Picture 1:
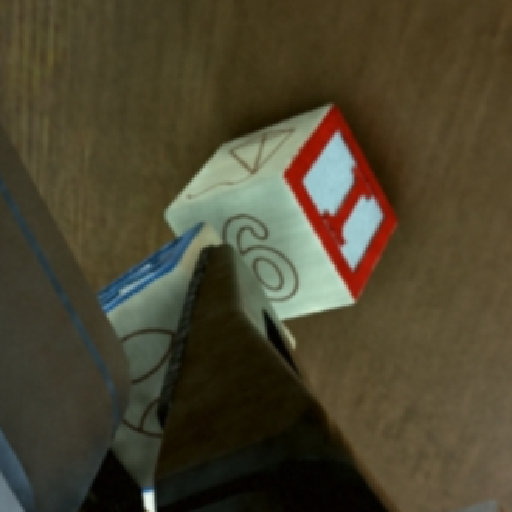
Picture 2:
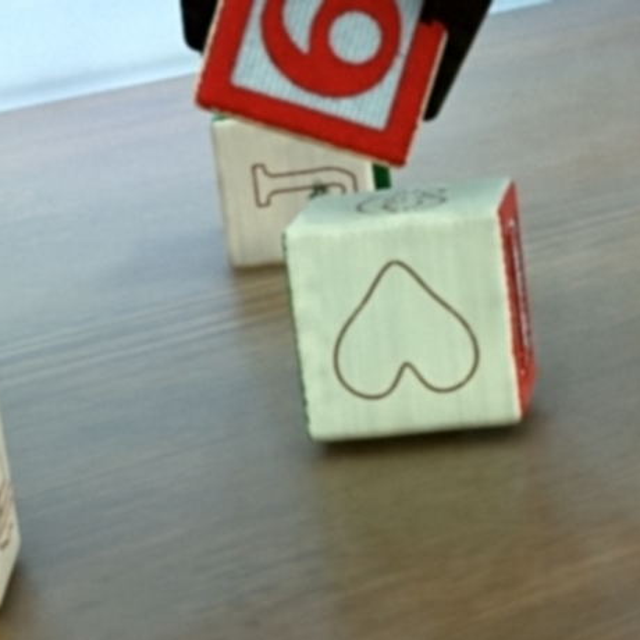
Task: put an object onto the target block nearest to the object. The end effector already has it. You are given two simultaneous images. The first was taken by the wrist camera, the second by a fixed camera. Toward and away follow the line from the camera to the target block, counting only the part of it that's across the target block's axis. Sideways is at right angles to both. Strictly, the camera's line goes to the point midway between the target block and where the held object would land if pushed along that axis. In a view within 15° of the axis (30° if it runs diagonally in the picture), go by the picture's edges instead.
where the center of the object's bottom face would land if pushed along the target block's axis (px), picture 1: [213, 288]
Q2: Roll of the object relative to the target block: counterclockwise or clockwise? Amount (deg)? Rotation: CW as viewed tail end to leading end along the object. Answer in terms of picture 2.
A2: 9.6 degrees counterclockwise
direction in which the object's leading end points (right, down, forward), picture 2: [-0.29, 0.95, 0.12]
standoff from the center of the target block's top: 11 mm
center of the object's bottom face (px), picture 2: [293, 138]
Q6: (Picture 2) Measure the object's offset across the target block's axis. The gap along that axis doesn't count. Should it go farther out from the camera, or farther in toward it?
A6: Farther out from the camera, 2 mm.
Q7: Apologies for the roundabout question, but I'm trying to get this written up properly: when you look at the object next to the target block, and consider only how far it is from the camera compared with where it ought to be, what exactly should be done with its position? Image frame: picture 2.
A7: Move it farther from the camera
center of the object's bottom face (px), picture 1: [191, 320]
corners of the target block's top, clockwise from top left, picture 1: [159, 214], [282, 173], [357, 305], [233, 333]
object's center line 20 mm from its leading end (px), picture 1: [170, 360]
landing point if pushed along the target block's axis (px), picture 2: [303, 215]
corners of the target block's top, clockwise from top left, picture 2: [308, 196], [514, 174], [499, 206], [279, 229]
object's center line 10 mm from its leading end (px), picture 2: [314, 68]
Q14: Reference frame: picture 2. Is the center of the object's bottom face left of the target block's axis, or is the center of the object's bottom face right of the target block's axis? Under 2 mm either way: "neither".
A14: left
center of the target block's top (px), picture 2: [400, 201]
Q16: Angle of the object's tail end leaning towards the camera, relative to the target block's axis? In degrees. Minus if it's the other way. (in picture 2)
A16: -6.9
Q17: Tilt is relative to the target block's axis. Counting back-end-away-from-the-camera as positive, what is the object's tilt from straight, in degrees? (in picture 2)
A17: 6.9 degrees
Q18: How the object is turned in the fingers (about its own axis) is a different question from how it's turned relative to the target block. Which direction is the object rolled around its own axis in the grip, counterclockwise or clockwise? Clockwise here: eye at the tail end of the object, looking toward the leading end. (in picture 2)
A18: counterclockwise
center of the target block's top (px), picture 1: [256, 259]
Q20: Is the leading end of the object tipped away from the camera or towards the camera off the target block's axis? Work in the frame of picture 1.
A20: away
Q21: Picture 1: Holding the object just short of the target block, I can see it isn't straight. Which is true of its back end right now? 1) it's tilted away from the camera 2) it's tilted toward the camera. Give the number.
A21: 2
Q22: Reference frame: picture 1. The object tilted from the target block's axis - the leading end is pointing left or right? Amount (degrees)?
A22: 3.4 degrees left
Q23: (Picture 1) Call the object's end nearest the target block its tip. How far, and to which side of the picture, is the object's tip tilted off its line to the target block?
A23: 3.4° to the left
